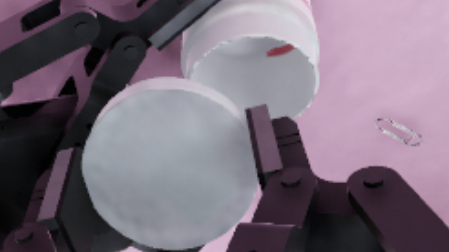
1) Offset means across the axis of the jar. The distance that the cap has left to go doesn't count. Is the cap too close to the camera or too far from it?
Too far

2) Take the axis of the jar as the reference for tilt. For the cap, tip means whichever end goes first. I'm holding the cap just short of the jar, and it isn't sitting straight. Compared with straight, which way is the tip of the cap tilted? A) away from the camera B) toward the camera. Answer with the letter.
A

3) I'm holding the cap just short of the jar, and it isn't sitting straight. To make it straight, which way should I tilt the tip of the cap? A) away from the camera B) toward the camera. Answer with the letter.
B

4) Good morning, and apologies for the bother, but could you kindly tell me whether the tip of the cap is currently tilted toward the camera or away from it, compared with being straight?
Away

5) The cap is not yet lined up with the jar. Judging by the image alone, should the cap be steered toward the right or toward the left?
Toward the right

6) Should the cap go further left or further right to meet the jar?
right

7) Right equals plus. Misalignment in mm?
-26.7 mm
